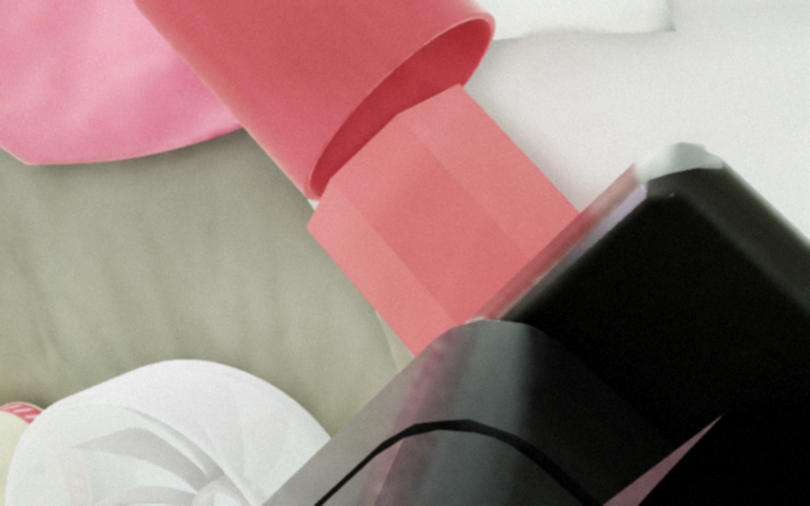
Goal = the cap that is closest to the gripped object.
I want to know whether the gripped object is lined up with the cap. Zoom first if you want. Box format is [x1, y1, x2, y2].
[190, 0, 580, 390]
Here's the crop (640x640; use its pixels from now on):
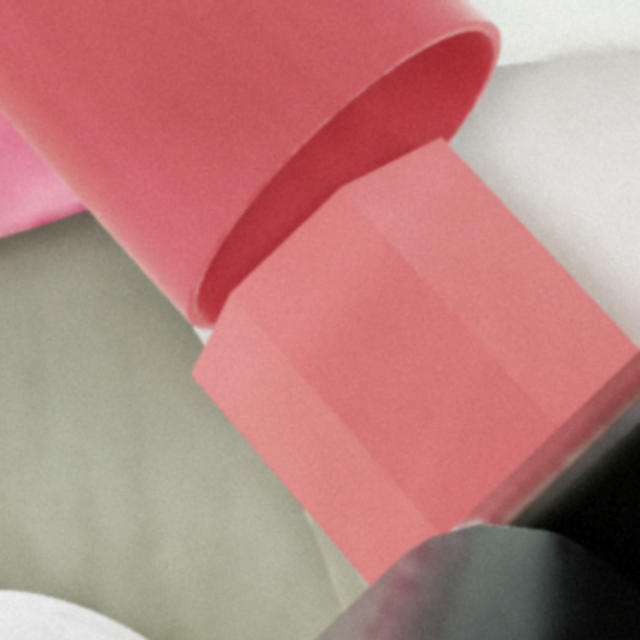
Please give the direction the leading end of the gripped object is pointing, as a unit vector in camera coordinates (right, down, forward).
[-0.64, -0.74, 0.21]
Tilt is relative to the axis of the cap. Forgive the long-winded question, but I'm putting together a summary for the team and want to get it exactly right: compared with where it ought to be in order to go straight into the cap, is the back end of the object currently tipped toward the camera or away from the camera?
Toward
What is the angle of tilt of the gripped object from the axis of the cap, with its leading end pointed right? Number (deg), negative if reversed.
+2
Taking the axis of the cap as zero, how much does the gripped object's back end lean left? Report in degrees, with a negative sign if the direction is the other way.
+2
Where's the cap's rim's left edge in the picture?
(206, 321)
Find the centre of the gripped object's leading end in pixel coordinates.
(332, 268)
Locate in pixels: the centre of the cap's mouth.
(348, 183)
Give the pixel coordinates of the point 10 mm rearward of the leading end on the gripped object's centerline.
(413, 359)
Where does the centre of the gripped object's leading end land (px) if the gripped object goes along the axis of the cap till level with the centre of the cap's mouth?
(296, 230)
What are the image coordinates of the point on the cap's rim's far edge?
(377, 219)
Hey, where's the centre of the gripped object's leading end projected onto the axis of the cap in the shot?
(384, 221)
